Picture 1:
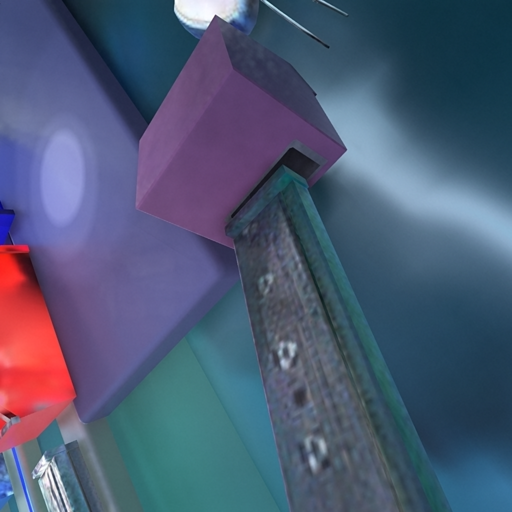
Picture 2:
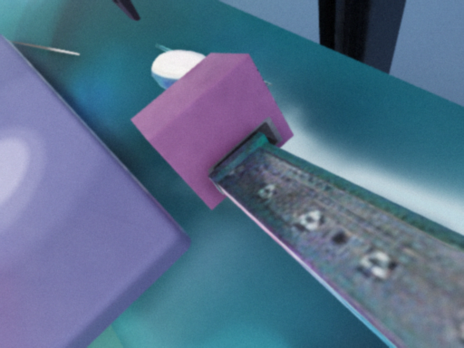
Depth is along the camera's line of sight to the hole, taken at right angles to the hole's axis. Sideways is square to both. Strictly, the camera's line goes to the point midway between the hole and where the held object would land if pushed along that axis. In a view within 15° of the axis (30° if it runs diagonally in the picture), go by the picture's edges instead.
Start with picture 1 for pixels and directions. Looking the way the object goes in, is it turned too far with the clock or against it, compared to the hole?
With it
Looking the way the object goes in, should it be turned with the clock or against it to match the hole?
Against it
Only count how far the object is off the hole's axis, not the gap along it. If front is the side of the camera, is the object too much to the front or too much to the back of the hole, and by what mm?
Too much to the back, 3.0 mm.
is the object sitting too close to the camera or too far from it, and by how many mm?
too far from the camera, 3.0 mm
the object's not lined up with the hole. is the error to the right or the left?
to the left
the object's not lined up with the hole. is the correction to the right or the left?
to the right
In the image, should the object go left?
No
